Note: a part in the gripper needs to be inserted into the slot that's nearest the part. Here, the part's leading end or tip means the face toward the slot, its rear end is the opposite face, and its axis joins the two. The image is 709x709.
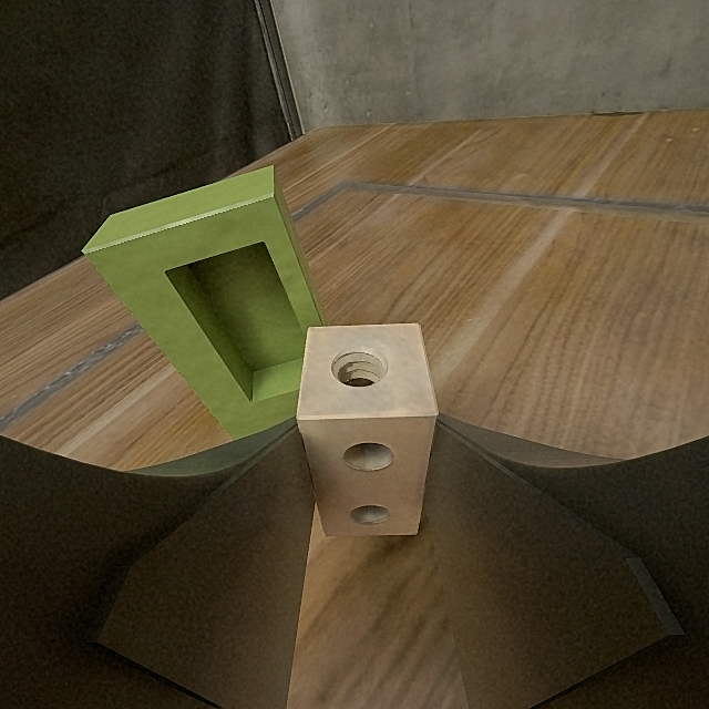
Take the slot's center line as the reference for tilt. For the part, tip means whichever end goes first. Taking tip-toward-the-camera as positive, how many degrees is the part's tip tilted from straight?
1.6 degrees

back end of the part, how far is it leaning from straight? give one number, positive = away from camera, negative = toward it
+1.6°

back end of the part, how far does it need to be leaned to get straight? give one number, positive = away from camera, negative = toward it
-1.6°

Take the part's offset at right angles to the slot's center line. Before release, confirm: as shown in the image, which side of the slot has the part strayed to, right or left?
Right

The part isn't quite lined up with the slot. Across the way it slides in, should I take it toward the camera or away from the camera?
toward

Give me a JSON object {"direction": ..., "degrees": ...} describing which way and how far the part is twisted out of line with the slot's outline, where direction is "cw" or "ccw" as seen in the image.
{"direction": "cw", "degrees": 10.7}

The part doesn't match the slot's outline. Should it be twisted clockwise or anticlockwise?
anticlockwise

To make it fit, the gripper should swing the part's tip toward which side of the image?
Left

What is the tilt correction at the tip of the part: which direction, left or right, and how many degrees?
Left, 9.1°

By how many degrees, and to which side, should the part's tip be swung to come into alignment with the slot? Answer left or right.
9.1 degrees, left
